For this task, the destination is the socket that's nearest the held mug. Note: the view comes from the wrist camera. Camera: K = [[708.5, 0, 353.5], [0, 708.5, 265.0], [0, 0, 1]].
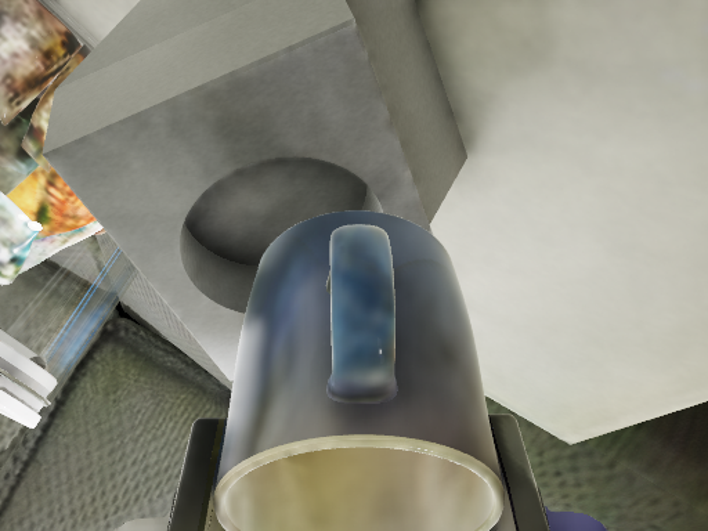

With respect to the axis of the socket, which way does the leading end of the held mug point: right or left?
Right

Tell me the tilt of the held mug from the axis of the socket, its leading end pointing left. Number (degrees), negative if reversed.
-12

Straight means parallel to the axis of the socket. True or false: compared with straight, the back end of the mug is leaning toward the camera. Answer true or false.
false

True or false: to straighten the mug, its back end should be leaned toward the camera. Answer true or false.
true

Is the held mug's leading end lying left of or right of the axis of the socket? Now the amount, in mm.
17 mm right

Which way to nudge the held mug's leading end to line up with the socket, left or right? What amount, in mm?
17 mm left

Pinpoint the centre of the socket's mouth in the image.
(285, 244)

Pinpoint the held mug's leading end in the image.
(355, 279)

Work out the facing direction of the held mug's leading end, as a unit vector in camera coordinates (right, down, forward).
[-0.01, -0.73, 0.68]

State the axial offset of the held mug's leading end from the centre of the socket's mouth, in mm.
19

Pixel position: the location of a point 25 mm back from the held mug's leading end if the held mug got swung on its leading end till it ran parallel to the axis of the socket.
(376, 347)

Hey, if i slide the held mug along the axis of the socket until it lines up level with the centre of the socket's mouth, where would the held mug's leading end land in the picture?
(342, 235)

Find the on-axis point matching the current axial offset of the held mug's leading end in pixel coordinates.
(295, 289)
